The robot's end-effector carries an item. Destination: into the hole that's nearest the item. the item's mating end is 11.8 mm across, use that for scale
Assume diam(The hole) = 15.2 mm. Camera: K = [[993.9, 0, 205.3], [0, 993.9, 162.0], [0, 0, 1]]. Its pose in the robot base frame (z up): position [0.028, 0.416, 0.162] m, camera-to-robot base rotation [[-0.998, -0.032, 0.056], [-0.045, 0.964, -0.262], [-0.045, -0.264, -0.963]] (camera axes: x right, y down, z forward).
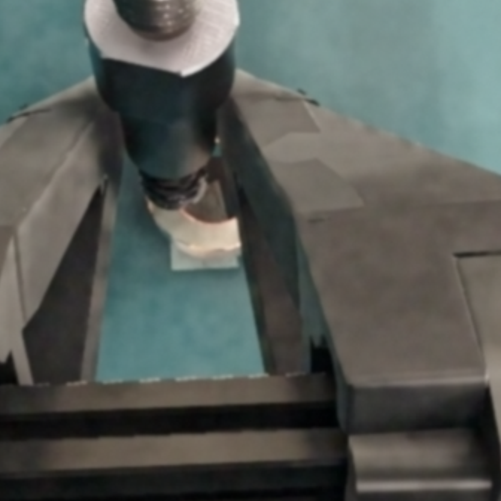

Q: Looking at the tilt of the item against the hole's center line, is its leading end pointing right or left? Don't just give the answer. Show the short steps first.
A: Leading end at [174, 184]
50 mm back along its center line: [162, 32]
If it were straight, that would be at [145, 89]
The difference has a component of 15.3 px right
At about 7.64 px/mm, that's 15.3 / 7.64 = 2.0 mm
Its tail end leans asin(2.0 / 50) = 2° that way, so its leading end points left
So: Left
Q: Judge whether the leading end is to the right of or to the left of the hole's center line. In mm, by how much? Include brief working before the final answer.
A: Leading end at [174, 184], hole at [213, 182]
Gap along the axis ≈ 3.3 mm
Pushed straight in, it lands at [176, 188]
Its miss has a component of 37.6 px left
Scale that way ≈ 5.52 px/mm
Offset = 37.6 / 5.52 = 6.8 mm
So: Left, 6.8 mm
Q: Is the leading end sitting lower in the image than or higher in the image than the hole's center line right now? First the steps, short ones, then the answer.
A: Leading end at [174, 184], hole at [213, 182]
Gap along the axis ≈ 3.3 mm
Pushed straight in, it lands at [176, 188]
Its miss has a component of 6.0 px toward the bottom of the picture
Scale that way ≈ 5.37 px/mm
Offset = 6.0 / 5.37 = 1.1 mm
So: Lower
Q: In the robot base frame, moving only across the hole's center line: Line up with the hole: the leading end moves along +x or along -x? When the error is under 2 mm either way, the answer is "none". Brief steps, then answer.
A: Move right ≈ 6.8 mm, along [-1.00, -0.05, 0.00]
Move toward the bottom of the picture ≈ -1.1 mm, along [-0.05, 1.00, 0.00]
x: 6.8 × -1.0 + -1.1 × -0.05 = -6.7 mm
So: -x
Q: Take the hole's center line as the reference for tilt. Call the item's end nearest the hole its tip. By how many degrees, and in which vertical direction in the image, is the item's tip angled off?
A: 10° down
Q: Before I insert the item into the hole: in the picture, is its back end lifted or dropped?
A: Lifted
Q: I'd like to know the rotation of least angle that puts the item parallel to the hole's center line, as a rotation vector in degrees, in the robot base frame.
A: [-10, 2, 0]
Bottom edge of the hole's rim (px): [214, 223]
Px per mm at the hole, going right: 5.5
